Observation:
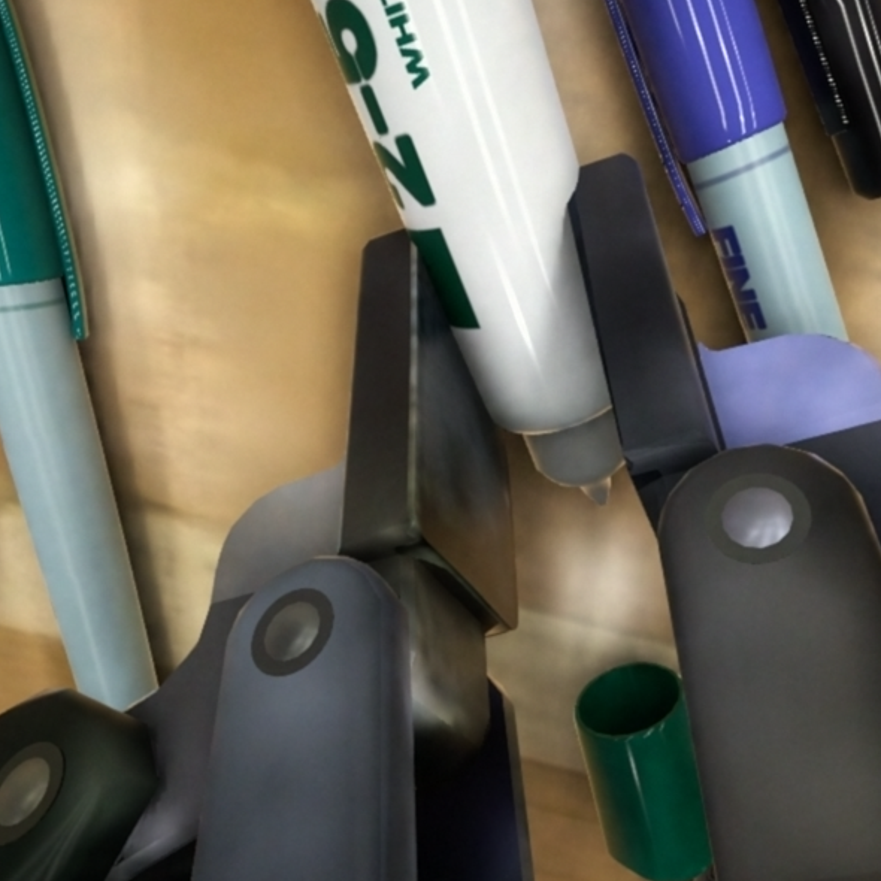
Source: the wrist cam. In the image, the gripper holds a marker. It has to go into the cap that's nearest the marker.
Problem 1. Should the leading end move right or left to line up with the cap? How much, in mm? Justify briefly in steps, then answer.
Leading end at x=602, y=502, cap at x=628, y=698
Gap along the axis ≈ 29.0 mm
Pushed straight in, it lands at x=661, y=697
Its miss has a component of 32.1 px right
Scale that way ≈ 7.51 px/mm
Offset = 32.1 / 7.51 = 4.3 mm
=> 4.3 mm left

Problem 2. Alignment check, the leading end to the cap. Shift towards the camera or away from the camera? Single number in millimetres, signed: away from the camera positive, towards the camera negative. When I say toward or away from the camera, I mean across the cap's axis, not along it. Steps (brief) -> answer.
Leading end at x=602, y=502, cap at x=628, y=698
Gap along the axis ≈ 29.0 mm
Pushed straight in, it lands at x=661, y=697
Its miss has a component of 8.5 px towards the camera
Scale that way ≈ 4.85 px/mm
Offset = 8.5 / 4.85 = 1.8 mm
=> 1.8

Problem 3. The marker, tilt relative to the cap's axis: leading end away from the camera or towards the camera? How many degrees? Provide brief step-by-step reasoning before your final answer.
If it were straight, the marker would be seen about 67° from end-on
It's seen about 55° from end-on
Its tail end leans 67 - 55 = 12° towards the camera, so its leading end points away from the camera
=> 12° away

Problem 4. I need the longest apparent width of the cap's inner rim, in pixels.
104

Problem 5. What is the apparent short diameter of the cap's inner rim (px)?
67

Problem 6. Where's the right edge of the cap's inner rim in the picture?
x=678, y=682

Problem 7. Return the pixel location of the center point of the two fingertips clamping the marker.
x=527, y=270

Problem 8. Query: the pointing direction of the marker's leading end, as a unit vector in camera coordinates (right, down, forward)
[0.30, 0.82, 0.48]

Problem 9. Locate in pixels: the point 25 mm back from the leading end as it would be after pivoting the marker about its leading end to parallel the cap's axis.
x=542, y=303
